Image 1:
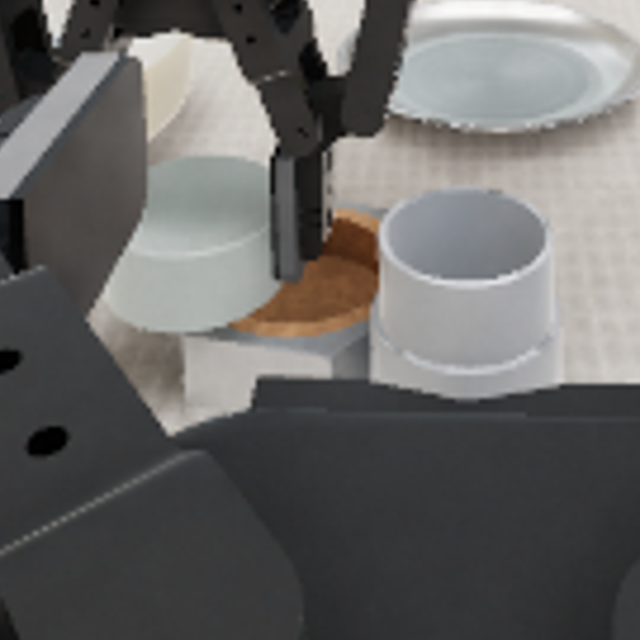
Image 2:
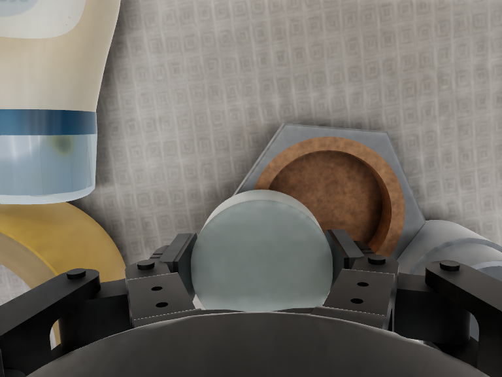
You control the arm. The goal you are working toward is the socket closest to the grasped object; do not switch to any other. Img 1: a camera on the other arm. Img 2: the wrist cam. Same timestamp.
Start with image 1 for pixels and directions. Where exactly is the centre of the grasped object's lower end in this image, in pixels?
[197, 272]
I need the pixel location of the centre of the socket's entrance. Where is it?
[302, 265]
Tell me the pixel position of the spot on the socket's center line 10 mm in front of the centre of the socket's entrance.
[301, 233]
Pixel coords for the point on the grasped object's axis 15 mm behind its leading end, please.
[195, 223]
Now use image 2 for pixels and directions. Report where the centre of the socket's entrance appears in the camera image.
[326, 214]
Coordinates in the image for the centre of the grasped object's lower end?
[261, 251]
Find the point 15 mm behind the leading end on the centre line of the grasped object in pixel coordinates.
[261, 264]
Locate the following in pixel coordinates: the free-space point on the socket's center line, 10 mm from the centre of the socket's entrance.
[330, 220]
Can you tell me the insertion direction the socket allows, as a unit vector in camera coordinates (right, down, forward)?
[0.03, -0.16, 0.99]
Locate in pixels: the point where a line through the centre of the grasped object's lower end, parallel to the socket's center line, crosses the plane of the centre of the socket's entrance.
[261, 248]
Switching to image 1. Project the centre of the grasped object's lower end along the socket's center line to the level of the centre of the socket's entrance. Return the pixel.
[197, 287]
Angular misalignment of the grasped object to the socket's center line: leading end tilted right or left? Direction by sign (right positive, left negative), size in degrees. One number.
0
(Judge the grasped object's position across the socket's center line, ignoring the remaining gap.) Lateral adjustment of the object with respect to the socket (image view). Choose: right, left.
Right
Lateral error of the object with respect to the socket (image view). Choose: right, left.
Left
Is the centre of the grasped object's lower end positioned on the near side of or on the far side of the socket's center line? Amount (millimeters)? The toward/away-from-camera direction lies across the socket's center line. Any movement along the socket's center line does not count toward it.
5 mm to the near side
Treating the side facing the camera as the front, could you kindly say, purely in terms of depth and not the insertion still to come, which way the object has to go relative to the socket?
Toward the back
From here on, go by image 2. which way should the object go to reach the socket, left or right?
right
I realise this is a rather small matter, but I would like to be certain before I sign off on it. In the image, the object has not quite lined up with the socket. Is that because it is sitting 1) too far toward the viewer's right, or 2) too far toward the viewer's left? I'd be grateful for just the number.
2
